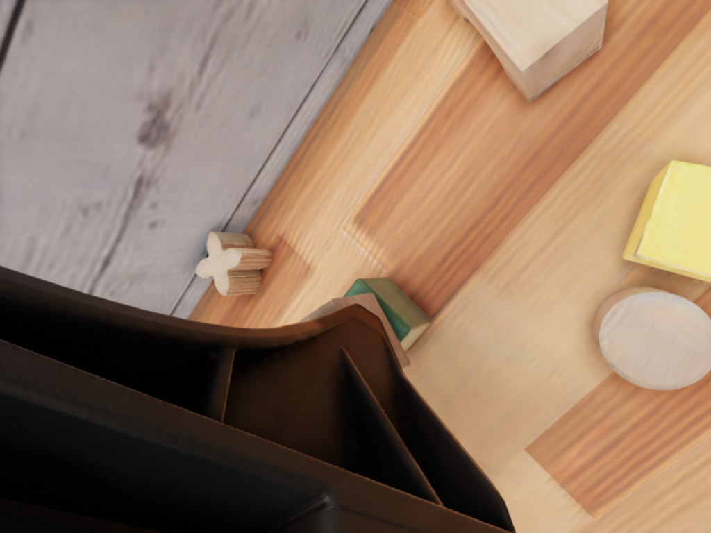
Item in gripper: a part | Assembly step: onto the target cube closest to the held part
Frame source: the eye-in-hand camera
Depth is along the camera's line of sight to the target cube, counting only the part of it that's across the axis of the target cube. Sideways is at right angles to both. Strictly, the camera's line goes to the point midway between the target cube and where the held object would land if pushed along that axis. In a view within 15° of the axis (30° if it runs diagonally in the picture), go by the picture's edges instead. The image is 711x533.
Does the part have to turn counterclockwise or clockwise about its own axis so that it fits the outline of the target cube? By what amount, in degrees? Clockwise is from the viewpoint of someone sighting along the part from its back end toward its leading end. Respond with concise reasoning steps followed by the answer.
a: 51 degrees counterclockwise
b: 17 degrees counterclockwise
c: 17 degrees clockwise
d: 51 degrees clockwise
Across its leading end, its midline runs from (343, 311) to (379, 381)
Matched to the target cube, that would run from (336, 318) to (388, 374)
So it's rolled about 17° clockwise
So: b
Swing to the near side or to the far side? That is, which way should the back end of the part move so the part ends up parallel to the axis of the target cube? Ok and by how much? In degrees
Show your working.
Leading end at (361, 345)
10 mm back along its center line: (348, 350)
If it were straight, that would be at (348, 350)
The difference has a component of 0.4 px to the far side
At about 2.42 px/mm, that's 0.4 / 2.42 = 0.2 mm
Its back end leans asin(0.2 / 10) = 1° that way, so its leading end points to the near side
So: Near side, 1 degree
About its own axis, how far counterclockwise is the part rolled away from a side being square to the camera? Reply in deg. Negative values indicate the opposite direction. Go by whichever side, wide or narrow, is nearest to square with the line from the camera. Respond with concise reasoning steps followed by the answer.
Across its leading end, its midline runs from (343, 311) to (379, 381)
Square to the camera, that would run from (347, 309) to (375, 382)
So it's rolled about 8° counterclockwise
So: 8
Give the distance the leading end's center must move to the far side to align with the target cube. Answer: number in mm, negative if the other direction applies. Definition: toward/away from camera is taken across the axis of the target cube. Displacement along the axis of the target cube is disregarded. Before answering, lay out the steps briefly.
Leading end at (361, 345), target cube at (361, 328)
Gap along the axis ≈ 5.6 mm
Pushed straight on, it lands at (367, 342)
Its miss has a component of 1.1 px to the near side
Scale that way ≈ 2.26 px/mm
Offset = 1.1 / 2.26 = 0.5 mm
So: 0.5
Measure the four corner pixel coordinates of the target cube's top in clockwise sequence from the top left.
(357, 276), (411, 330), (366, 381), (317, 327)
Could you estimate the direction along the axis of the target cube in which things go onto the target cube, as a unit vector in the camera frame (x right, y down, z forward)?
[0.46, -0.01, 0.89]
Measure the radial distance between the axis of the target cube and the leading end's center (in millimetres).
5.9 mm
